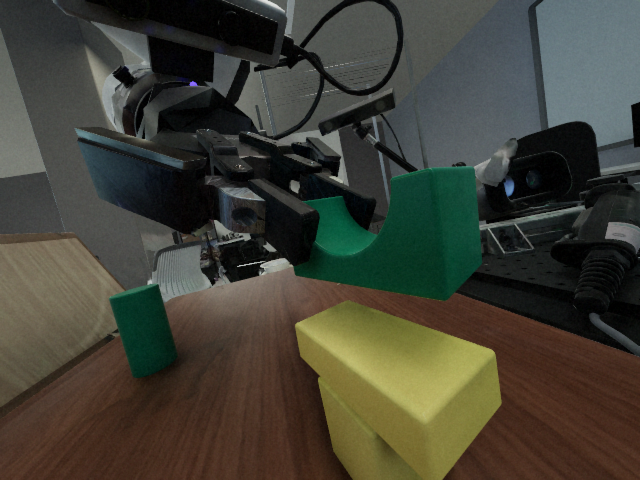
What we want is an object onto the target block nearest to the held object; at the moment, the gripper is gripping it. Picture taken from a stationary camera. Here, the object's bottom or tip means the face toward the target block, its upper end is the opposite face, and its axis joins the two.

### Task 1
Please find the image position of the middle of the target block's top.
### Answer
(368, 333)
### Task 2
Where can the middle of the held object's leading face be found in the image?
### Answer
(373, 271)
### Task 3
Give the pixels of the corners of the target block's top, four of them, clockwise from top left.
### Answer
(292, 324), (347, 298), (496, 347), (423, 422)
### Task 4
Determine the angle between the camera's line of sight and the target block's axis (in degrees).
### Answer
60.8°
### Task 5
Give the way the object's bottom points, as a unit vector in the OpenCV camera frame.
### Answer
[0.18, 0.97, 0.13]
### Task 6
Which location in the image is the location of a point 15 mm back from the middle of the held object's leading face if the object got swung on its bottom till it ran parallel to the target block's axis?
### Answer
(365, 231)
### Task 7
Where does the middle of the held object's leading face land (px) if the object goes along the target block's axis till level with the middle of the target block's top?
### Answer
(382, 316)
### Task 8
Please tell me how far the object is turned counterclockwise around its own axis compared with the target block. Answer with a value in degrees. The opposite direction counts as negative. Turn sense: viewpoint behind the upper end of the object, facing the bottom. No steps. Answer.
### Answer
9.8
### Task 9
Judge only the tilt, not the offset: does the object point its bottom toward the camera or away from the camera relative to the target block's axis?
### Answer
away
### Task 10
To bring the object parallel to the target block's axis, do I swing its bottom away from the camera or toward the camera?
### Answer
toward
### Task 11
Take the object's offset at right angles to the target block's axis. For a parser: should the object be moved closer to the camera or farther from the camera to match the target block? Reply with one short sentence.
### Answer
It should be moved closer to the camera.
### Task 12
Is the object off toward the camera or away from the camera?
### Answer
away from the camera
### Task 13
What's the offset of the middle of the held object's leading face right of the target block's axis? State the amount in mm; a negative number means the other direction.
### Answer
5.6
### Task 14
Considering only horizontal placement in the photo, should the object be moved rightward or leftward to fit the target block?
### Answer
It should be moved leftward.
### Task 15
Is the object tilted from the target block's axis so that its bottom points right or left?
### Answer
left
